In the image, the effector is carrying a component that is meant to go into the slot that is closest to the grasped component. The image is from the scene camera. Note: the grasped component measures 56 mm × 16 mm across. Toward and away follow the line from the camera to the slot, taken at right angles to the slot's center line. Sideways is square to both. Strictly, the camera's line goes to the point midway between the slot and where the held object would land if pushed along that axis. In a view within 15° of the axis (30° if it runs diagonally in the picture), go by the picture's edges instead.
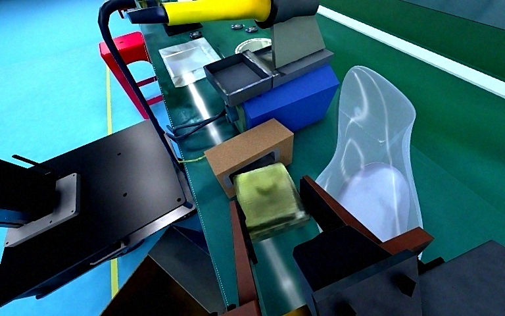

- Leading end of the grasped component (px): (257, 172)
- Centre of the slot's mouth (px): (253, 167)
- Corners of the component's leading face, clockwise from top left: (232, 175), (280, 160), (280, 169), (235, 183)
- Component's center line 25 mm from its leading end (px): (265, 191)
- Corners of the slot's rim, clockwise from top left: (228, 175), (274, 150), (274, 161), (232, 184)
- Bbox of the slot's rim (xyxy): [228, 150, 274, 184]
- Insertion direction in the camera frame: [-0.49, -0.61, 0.63]
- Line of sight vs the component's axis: 54.0°
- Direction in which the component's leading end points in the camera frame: [-0.28, -0.69, 0.67]
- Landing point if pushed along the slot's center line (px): (253, 166)
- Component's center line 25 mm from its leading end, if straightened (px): (270, 189)
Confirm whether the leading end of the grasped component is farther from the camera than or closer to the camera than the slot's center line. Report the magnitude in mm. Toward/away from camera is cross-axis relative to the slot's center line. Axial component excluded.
2.2 mm closer
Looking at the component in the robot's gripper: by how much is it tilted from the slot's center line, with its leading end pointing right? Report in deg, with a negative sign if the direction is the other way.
12.5
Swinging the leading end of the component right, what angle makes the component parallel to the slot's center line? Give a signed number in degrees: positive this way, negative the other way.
-12.5
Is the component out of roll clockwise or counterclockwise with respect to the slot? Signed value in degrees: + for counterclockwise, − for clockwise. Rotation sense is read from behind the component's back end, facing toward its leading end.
-3.2
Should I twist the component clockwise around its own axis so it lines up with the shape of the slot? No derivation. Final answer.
No
